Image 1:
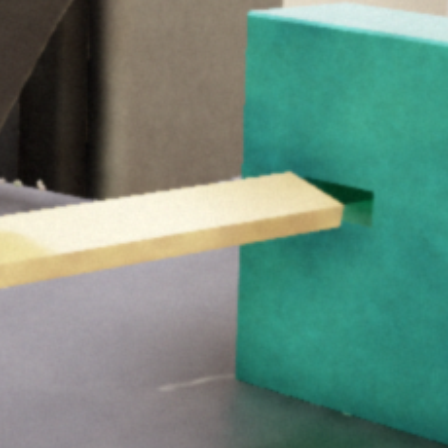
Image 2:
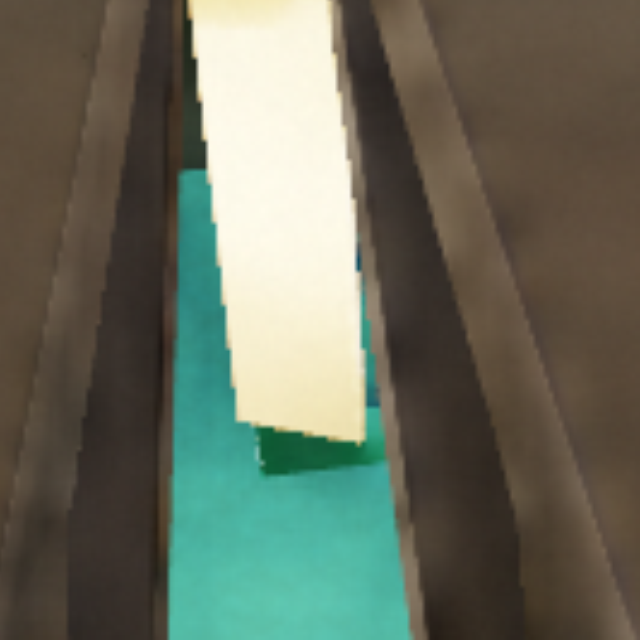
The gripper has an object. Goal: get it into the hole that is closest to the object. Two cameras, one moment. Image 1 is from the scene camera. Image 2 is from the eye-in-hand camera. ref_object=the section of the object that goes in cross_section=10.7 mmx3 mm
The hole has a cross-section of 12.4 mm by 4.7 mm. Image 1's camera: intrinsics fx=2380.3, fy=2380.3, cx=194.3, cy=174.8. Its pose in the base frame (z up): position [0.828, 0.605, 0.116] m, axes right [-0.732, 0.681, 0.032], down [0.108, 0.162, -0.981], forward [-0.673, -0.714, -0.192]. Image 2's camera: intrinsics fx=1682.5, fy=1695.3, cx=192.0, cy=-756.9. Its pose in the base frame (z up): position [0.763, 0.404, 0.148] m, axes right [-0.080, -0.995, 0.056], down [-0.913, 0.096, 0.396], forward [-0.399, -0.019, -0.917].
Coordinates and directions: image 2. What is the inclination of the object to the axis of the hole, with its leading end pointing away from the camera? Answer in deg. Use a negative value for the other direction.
0

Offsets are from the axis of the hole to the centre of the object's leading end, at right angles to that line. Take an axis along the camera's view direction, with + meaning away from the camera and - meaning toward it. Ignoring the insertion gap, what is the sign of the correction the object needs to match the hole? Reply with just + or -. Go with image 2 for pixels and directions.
+

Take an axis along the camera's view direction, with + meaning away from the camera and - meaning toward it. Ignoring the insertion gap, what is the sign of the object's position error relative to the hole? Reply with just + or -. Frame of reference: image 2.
-

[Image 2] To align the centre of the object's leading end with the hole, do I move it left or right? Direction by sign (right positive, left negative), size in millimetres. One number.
+2

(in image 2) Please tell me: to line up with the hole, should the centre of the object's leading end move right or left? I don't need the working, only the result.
Right

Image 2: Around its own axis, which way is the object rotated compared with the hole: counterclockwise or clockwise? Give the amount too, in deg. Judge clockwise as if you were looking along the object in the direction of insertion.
Clockwise, 14°

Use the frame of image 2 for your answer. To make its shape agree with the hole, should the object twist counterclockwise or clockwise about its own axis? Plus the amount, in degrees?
Counterclockwise, 14°

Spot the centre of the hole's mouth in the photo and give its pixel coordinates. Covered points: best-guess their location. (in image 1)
(337, 201)

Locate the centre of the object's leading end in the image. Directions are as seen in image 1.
(316, 198)

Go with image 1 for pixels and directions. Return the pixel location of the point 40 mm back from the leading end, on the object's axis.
(74, 237)

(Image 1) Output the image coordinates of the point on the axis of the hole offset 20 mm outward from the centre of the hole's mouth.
(226, 220)

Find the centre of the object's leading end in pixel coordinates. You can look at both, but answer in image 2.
(302, 416)

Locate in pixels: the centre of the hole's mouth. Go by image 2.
(328, 440)

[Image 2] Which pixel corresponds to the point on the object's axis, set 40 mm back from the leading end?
(275, 79)

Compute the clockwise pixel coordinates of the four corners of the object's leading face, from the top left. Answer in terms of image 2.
(243, 390), (365, 406), (362, 443), (238, 426)

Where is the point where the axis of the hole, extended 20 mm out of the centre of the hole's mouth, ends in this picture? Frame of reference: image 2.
(313, 288)

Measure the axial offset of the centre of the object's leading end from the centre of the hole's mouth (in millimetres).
6 mm

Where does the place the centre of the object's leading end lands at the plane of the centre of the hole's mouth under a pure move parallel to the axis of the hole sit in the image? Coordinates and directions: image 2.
(306, 461)

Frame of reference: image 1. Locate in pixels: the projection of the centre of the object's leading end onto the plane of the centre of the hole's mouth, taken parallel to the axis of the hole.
(349, 193)

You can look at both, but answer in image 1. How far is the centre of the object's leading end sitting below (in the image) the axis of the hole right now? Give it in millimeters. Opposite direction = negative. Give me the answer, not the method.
-1
